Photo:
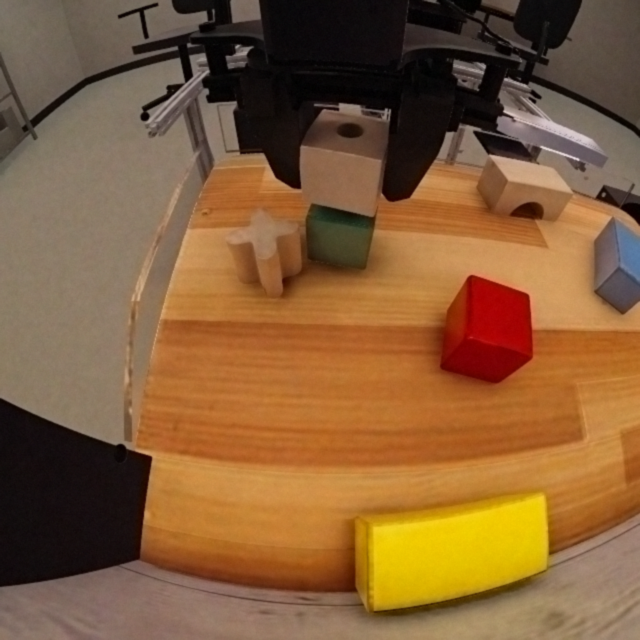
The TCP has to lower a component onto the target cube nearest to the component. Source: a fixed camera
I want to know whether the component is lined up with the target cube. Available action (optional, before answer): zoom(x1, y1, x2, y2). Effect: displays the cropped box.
zoom(280, 90, 450, 260)
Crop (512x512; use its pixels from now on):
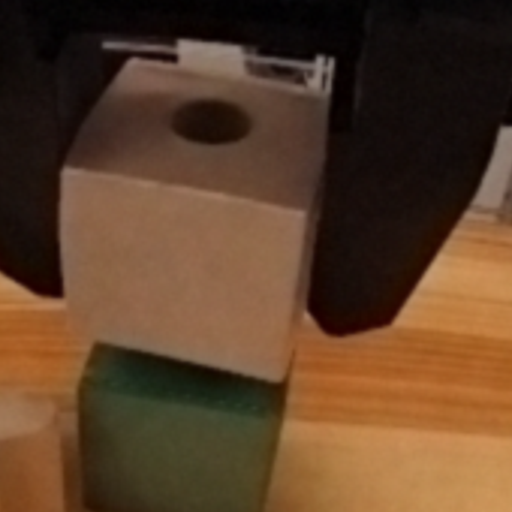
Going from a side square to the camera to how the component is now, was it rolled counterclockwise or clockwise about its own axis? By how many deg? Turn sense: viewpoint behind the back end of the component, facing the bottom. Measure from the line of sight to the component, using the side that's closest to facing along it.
clockwise, 14°
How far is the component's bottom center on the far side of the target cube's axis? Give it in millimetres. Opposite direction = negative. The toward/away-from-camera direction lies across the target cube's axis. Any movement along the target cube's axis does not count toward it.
1
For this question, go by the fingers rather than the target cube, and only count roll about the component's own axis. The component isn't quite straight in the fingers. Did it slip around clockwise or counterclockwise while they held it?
It slipped around clockwise, 7 degrees.
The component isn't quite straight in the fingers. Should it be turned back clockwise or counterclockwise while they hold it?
It should be turned back counterclockwise, 7 degrees.
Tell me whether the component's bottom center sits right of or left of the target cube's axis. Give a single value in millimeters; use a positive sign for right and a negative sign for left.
0
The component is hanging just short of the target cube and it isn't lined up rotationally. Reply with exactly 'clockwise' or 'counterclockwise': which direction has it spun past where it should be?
clockwise
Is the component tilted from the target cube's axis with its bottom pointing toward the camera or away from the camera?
away
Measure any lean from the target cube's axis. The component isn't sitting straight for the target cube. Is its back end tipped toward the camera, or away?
Toward
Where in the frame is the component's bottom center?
(201, 292)
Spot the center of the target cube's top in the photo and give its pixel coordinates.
(196, 333)
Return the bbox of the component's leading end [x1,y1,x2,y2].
[66, 215, 323, 387]
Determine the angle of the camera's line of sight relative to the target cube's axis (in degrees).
52°
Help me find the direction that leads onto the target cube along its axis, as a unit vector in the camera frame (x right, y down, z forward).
[-0.01, 0.50, 0.87]
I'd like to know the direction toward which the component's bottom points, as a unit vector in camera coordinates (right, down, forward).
[0.03, 0.41, 0.91]
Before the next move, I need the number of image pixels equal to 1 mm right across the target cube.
6.8
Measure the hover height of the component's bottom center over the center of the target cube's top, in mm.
7 mm
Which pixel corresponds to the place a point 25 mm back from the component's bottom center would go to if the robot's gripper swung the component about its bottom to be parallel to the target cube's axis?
(213, 140)
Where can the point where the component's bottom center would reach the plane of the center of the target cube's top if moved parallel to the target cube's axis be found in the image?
(198, 330)
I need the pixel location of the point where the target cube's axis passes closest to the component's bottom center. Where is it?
(199, 295)
